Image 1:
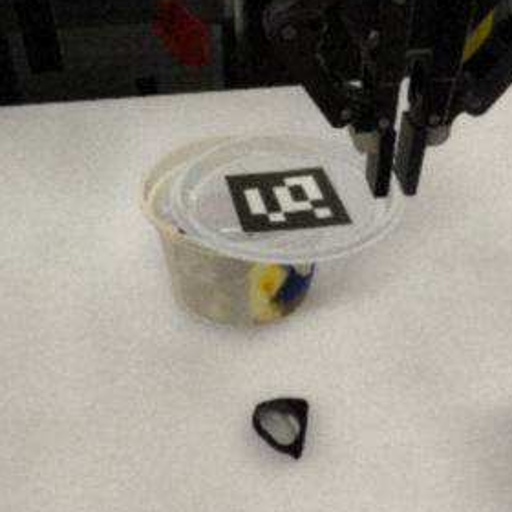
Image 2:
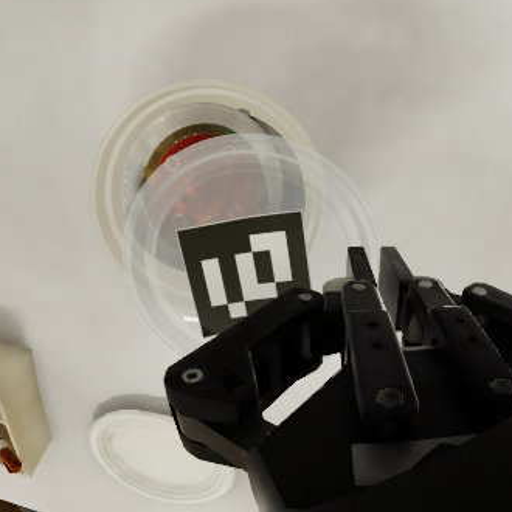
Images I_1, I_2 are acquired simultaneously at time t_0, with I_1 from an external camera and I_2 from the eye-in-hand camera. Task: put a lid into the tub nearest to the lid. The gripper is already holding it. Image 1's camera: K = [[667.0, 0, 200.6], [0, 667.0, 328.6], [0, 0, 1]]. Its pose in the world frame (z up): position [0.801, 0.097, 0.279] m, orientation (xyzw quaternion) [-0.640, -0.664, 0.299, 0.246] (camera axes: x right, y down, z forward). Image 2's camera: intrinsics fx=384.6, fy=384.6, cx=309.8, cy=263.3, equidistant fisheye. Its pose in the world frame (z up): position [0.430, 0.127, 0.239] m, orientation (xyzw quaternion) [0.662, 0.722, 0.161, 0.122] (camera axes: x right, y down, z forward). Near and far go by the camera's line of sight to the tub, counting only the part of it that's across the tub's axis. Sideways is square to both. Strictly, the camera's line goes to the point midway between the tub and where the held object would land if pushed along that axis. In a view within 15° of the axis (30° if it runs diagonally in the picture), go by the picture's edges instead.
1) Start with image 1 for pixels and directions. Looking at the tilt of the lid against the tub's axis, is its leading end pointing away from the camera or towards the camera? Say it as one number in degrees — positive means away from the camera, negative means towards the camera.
-0.7
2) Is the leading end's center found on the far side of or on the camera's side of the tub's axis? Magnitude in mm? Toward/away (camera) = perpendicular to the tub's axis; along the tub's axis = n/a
25.5 mm to the camera's side
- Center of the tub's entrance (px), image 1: x=240, y=183
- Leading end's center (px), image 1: x=284, y=203
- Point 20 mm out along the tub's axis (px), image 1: x=239, y=151
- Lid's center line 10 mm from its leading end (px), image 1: x=285, y=186
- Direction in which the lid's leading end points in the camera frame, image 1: [0.06, 0.72, 0.69]
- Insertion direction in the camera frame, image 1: [0.06, 0.71, 0.70]
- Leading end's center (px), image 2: x=249, y=266
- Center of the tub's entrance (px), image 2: x=200, y=207
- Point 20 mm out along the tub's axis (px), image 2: x=189, y=219
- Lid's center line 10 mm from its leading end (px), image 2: x=247, y=275
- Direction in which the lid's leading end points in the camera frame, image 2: [-0.04, -0.38, 0.92]
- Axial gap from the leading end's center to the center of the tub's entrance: 3.5 mm
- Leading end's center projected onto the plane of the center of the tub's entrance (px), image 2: x=250, y=263
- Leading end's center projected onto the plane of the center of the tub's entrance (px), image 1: x=284, y=208
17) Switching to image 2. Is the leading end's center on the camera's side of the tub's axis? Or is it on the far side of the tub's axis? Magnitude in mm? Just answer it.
13.3 mm to the far side
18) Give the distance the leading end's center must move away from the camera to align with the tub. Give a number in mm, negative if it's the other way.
-13.3
